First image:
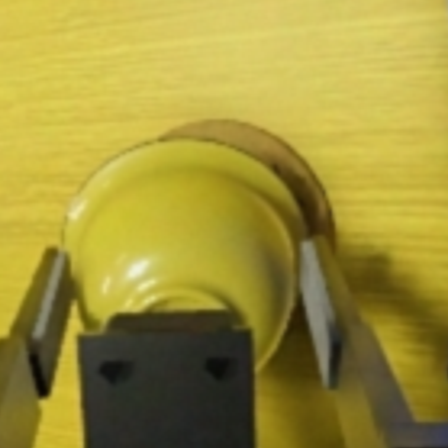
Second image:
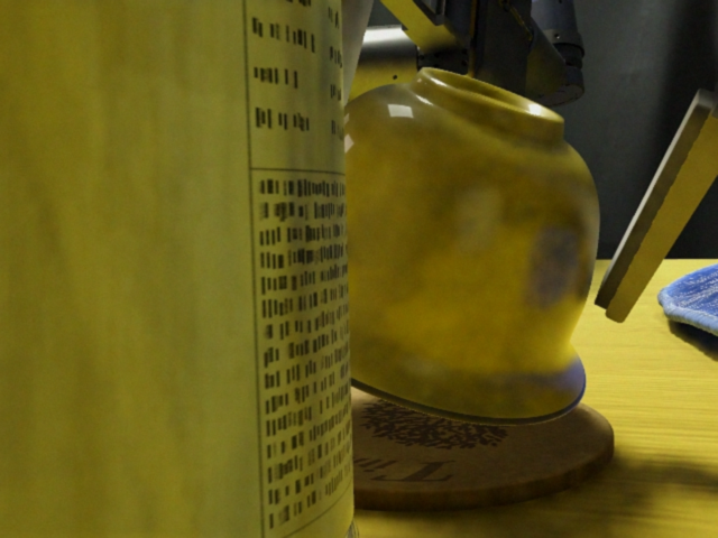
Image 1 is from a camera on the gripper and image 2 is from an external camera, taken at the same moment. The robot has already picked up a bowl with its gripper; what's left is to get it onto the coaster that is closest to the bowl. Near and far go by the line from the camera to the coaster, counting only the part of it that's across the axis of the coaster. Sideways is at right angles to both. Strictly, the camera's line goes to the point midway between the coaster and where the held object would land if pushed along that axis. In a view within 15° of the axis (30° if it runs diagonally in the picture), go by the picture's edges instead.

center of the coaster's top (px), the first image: (216, 238)
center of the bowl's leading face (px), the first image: (185, 256)
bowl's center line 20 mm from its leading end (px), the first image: (184, 282)
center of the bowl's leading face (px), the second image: (408, 311)
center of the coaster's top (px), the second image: (413, 418)
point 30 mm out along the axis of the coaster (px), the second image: (411, 299)
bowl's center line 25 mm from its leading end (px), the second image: (443, 220)
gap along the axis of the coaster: 27.2 mm
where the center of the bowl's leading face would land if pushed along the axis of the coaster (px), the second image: (410, 419)
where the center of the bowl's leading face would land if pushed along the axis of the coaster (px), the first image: (214, 239)

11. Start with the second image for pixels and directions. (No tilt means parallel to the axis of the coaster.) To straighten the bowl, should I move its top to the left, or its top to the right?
Top to the left

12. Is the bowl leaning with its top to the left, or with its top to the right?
Top to the right

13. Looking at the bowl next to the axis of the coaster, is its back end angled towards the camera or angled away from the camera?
towards

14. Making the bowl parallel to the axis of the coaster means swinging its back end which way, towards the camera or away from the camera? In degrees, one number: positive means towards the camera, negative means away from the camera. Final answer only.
-17
